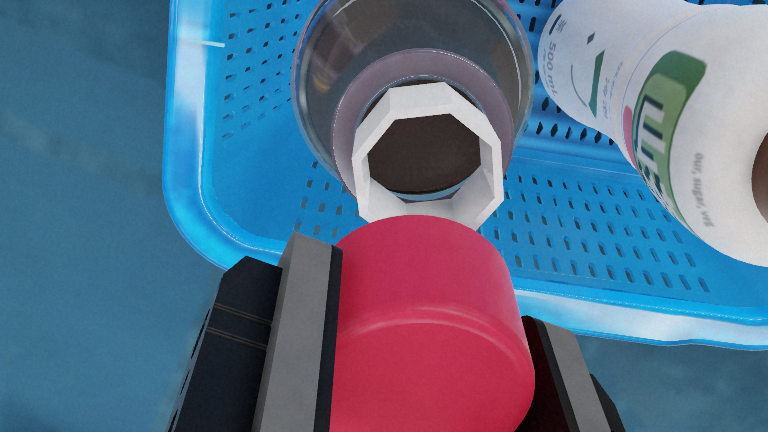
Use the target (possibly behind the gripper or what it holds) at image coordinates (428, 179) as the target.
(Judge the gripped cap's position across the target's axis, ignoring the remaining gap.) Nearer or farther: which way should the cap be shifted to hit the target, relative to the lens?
Nearer

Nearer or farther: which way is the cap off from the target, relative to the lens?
Farther

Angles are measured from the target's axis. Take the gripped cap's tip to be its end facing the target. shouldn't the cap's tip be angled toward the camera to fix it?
no

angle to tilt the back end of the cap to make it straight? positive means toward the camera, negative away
+11.5°

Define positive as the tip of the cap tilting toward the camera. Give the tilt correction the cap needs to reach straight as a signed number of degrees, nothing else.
-11.5

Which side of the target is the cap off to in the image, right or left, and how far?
Left, 5 mm

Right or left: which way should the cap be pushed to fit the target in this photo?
It should be pushed to the right.

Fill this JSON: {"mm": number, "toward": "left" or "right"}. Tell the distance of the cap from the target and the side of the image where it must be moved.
{"mm": 5, "toward": "right"}
